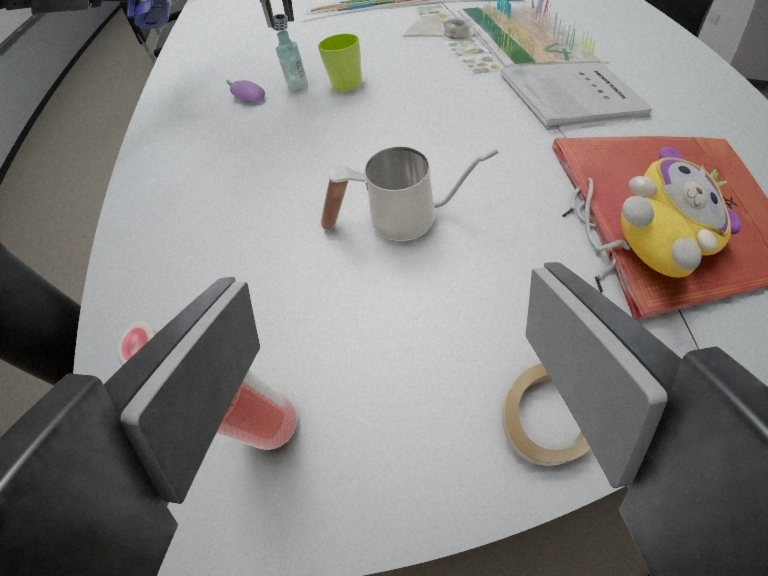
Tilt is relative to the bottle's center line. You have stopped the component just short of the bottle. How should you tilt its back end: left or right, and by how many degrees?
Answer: Left, 13.9°
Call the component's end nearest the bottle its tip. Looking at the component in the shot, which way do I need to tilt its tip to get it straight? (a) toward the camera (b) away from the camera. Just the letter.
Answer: a
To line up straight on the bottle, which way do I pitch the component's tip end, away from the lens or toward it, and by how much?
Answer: Toward the lens, 13.1°
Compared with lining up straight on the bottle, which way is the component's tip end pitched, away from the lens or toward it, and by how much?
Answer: Away from the lens, 13.1°
